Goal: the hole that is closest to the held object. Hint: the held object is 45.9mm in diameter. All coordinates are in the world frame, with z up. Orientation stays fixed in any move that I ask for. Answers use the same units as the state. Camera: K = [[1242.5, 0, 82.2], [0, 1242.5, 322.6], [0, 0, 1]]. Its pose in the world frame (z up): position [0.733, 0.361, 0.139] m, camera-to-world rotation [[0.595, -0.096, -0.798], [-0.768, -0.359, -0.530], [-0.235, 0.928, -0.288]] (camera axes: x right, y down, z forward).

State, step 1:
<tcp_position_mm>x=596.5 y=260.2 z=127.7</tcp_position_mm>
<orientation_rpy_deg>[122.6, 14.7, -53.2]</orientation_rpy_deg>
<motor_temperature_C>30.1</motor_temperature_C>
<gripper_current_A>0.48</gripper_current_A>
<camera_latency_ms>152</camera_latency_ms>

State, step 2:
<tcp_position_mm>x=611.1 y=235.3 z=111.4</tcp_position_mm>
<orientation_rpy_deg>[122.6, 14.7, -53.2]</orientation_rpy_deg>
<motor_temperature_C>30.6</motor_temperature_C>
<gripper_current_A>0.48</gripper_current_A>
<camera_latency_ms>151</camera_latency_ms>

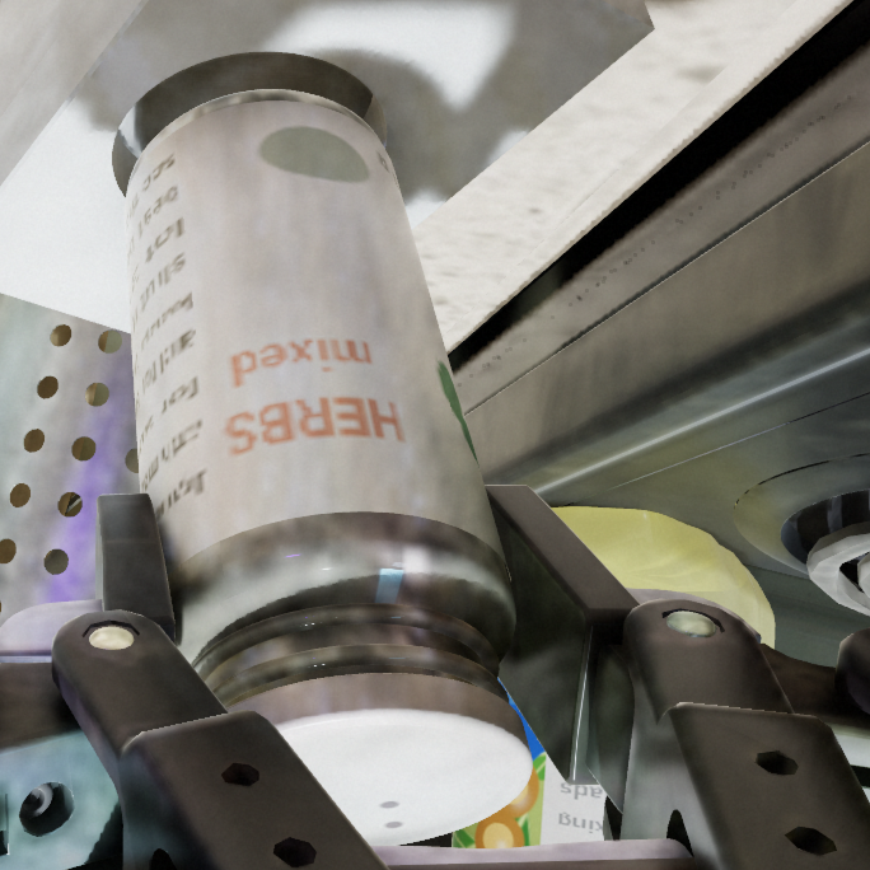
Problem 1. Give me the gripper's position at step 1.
x=596.5 y=260.2 z=127.7

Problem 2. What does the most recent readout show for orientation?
[122.6, 14.7, -53.2]

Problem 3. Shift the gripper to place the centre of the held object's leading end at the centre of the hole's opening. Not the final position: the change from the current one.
x=0.2 y=3.3 z=-4.5

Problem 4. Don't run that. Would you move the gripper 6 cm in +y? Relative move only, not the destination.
x=0.0 y=60.0 z=0.0
